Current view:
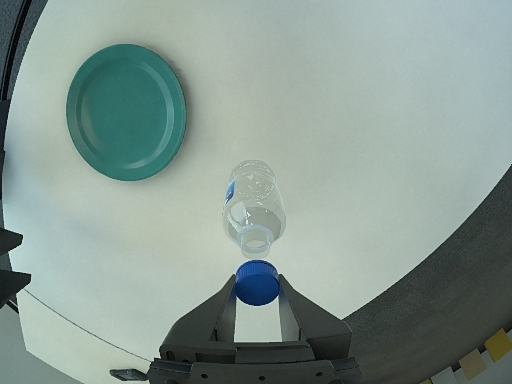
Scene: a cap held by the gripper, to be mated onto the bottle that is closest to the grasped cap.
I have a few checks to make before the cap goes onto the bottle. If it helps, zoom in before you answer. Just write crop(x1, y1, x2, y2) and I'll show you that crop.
crop(190, 210, 300, 320)
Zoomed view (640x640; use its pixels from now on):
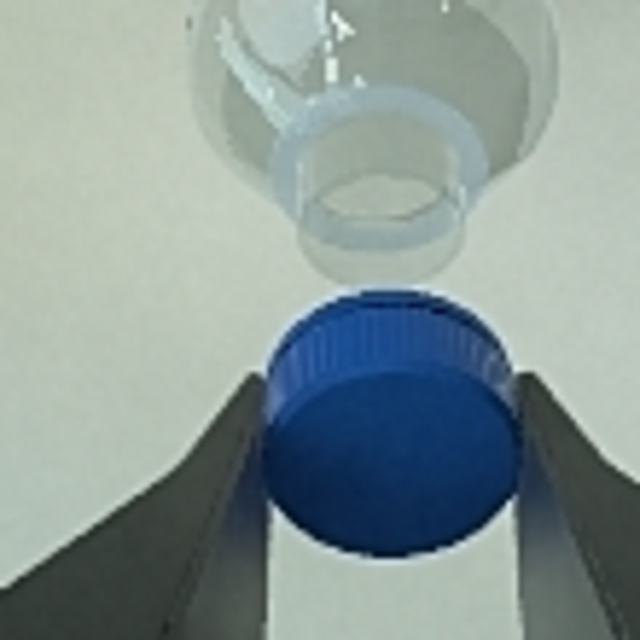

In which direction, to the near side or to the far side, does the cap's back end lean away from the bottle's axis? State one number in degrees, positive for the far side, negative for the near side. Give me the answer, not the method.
-12

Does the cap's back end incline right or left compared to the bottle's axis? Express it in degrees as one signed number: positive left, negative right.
-1

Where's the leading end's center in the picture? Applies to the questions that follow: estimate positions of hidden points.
(388, 391)

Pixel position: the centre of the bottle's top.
(381, 231)

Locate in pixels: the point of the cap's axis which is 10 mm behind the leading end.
(391, 442)

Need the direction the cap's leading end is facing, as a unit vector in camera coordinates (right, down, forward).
[-0.03, -0.28, 0.96]

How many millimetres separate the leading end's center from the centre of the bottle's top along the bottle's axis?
32.7 mm

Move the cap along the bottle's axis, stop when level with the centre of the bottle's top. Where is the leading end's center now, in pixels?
(380, 214)
